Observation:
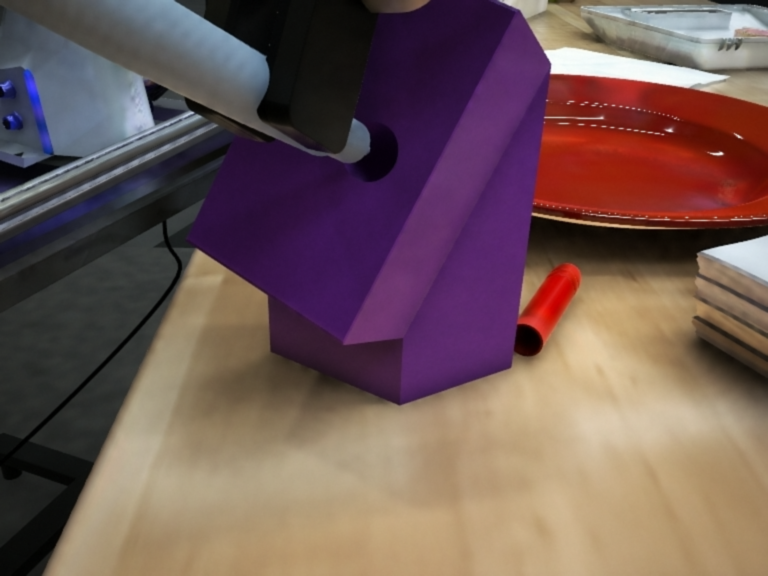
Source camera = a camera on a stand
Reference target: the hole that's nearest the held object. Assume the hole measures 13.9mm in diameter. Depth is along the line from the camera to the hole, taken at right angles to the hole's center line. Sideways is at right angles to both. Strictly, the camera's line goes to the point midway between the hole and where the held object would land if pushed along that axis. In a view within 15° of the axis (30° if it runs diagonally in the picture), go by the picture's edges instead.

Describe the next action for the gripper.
It's lined up and straight, so slide it straight in.
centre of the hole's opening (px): (370, 151)
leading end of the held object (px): (366, 150)
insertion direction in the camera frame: [0.38, 0.02, 0.92]
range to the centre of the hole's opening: 17.5 cm
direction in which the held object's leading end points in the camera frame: [0.36, 0.03, 0.93]
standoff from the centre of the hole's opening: 2.3 mm
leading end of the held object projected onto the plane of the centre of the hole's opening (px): (370, 152)
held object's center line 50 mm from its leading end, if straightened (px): (244, 93)
